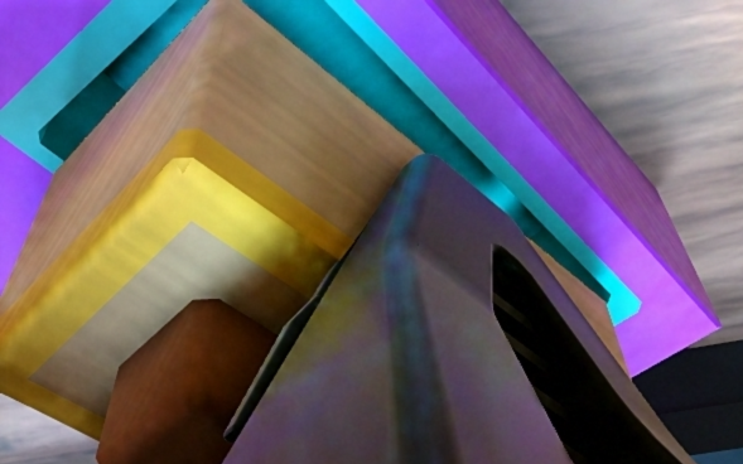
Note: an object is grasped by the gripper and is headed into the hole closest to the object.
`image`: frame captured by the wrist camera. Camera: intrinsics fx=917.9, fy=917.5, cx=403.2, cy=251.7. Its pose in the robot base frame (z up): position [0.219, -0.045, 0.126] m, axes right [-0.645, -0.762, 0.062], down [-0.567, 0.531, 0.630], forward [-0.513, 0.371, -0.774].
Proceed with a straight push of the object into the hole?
Not yet. Twist the object 5° clockwise, as seen from its back end. Then guide it straight in.
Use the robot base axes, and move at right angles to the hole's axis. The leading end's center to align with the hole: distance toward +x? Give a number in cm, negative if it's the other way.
0.00
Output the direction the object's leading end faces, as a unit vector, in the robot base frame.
[-0.01, -0.01, -1.00]
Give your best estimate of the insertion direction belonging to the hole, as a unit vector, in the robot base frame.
[0.00, 0.00, -1.00]
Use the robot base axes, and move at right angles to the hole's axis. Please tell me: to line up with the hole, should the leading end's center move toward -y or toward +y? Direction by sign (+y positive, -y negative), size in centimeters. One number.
-0.01
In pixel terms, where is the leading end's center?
[350, 242]
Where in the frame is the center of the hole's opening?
[350, 225]
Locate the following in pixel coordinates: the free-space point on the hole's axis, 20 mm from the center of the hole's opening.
[354, 337]
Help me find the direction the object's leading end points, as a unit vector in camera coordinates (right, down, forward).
[-0.05, -0.63, 0.78]
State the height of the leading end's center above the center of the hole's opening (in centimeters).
0.33 cm
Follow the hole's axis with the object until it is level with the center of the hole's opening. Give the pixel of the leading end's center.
[350, 226]
